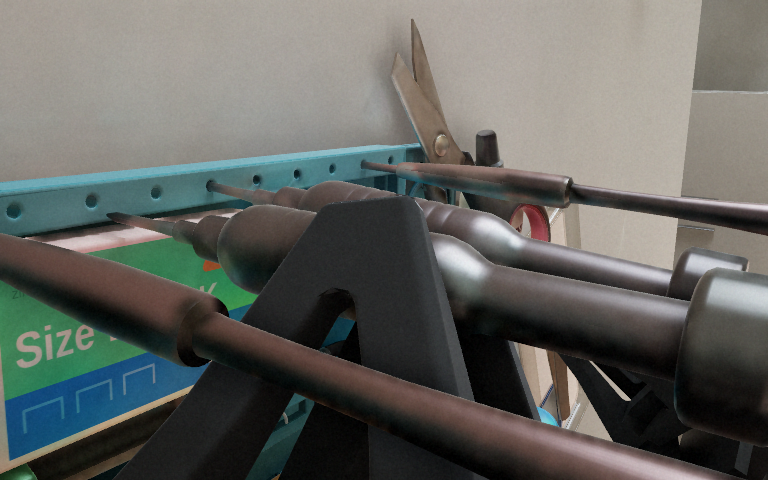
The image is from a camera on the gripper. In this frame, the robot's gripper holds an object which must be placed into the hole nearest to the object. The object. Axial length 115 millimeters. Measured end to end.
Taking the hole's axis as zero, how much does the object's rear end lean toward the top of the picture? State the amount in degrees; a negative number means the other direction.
-1

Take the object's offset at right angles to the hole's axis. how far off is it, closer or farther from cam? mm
farther, 2.9 mm

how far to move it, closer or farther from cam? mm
closer, 2.9 mm
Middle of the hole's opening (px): (92, 201)
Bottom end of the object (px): (107, 215)
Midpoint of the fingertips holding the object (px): (405, 226)
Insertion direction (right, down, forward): [-0.84, -0.13, 0.53]
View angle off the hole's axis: 35 deg
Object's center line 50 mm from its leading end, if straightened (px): (310, 252)
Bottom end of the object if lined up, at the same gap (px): (96, 202)
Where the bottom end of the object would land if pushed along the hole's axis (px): (103, 214)
